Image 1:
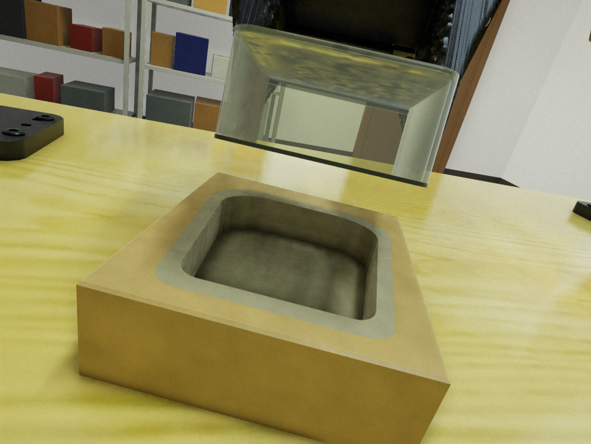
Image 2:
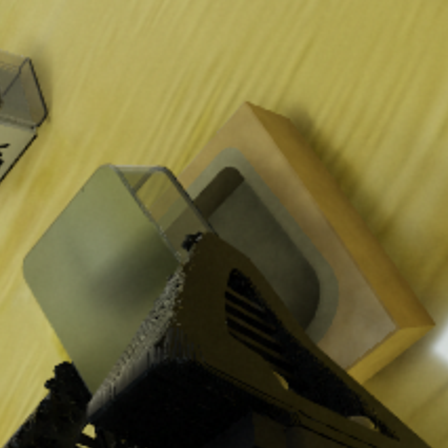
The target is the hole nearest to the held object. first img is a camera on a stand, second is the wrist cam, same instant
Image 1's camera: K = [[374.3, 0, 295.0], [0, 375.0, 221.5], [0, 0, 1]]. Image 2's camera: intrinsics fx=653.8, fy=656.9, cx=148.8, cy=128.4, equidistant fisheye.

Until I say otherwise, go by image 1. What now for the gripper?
Tilt the held object's rear end 13° to the near side, pivoting on its leading end. Move the held object 2.8 mm left and 3.1 mm to the near side. Then slide it straight in.
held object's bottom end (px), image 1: (321, 161)
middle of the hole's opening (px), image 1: (292, 241)
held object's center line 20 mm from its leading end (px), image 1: (338, 90)
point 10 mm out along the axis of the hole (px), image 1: (299, 212)
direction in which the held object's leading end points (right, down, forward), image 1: [-0.22, 0.96, 0.18]
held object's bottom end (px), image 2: (166, 291)
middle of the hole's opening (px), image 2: (224, 280)
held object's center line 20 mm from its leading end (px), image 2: (121, 301)
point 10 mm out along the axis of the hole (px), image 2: (203, 279)
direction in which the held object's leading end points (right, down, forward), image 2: [0.61, 0.06, 0.79]
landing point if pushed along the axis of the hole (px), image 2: (223, 293)
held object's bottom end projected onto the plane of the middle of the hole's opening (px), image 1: (302, 239)

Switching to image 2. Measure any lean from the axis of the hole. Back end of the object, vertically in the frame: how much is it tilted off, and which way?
10°, down

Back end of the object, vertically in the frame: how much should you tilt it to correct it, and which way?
10°, up
